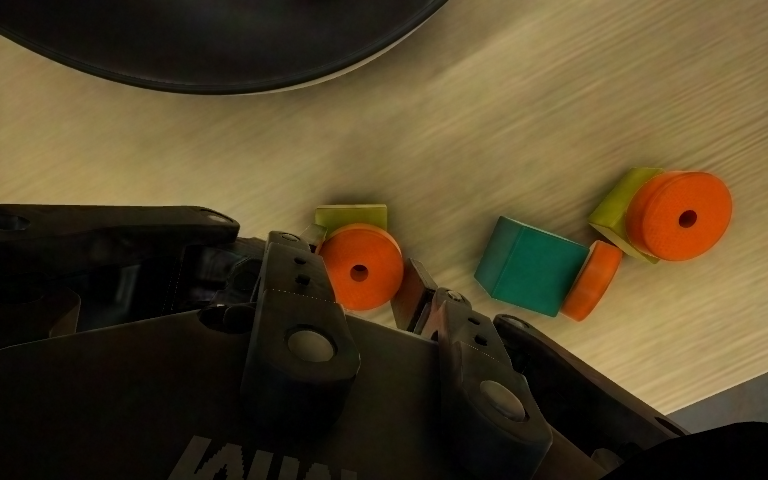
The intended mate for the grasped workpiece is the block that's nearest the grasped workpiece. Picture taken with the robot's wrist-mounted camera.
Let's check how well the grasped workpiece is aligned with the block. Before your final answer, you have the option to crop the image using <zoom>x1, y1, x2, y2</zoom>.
<zoom>270, 200, 430, 360</zoom>
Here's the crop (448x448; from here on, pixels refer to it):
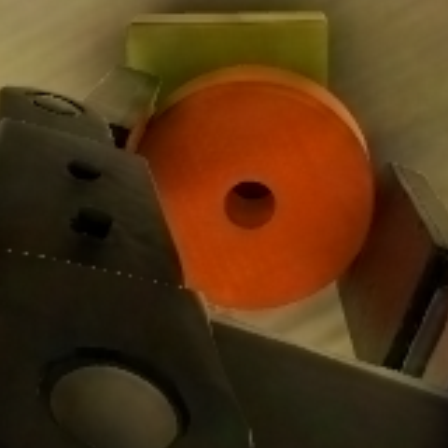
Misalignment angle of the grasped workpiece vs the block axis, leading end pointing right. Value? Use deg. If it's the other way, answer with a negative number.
-1
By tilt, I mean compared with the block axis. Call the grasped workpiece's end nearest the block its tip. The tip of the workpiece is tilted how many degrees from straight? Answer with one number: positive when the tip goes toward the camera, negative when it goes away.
+5°
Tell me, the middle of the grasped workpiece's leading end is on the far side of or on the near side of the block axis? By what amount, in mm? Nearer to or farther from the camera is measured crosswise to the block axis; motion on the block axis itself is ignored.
7.8 mm to the far side
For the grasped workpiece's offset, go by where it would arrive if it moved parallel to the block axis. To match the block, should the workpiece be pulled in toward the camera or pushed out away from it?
Pulled in
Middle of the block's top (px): [229, 117]
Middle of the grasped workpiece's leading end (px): [252, 176]
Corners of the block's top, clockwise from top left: [122, 23], [329, 20], [330, 205], [134, 209]
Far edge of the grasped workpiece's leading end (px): [234, 278]
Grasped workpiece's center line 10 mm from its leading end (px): [250, 203]
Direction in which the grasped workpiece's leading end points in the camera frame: [-0.03, -0.33, 0.94]
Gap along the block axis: 3.8 mm
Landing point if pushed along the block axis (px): [253, 168]
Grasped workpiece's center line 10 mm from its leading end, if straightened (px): [250, 197]
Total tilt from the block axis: 5°
